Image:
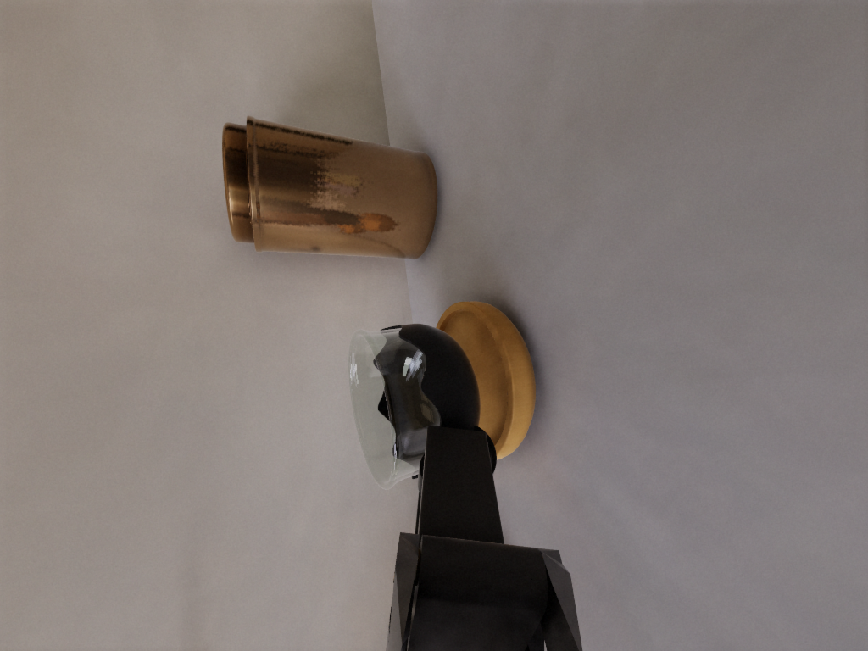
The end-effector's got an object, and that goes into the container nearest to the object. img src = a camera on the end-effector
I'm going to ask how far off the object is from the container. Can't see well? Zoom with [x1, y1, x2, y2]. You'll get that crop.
[350, 230, 670, 550]
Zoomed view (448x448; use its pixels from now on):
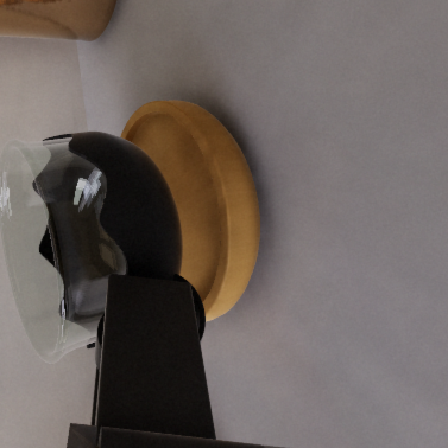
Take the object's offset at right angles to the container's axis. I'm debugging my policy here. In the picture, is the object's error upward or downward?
Downward
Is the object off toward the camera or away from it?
toward
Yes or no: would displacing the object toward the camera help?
No
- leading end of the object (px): x=143, y=220
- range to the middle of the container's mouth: 19.9 cm
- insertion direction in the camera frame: [0.90, -0.05, 0.43]
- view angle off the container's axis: 61 degrees
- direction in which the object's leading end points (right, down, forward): [0.89, -0.12, 0.44]
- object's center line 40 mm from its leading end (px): x=45, y=243
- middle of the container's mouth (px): x=158, y=210
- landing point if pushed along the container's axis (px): x=170, y=216
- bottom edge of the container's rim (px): x=173, y=313
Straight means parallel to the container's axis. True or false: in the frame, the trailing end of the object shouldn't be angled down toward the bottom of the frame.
True
